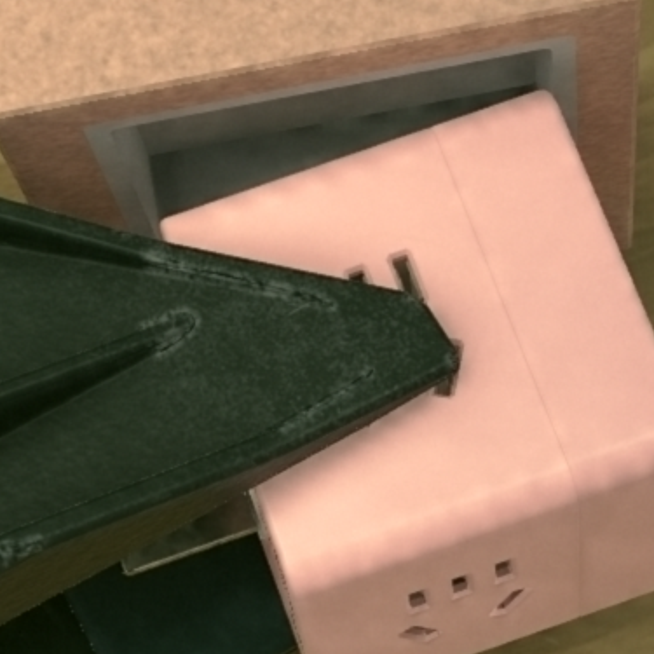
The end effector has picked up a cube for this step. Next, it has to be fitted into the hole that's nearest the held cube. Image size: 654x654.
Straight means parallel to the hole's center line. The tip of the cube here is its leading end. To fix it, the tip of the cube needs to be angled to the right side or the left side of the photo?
It needs to be angled to the right side.

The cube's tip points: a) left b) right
a

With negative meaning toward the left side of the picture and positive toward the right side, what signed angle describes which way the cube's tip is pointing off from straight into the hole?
-10°

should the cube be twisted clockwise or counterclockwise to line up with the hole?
counterclockwise

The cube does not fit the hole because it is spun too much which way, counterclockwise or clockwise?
clockwise

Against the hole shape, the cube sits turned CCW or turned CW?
CW

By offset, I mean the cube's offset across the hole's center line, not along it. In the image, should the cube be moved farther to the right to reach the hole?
No

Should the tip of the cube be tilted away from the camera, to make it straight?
No
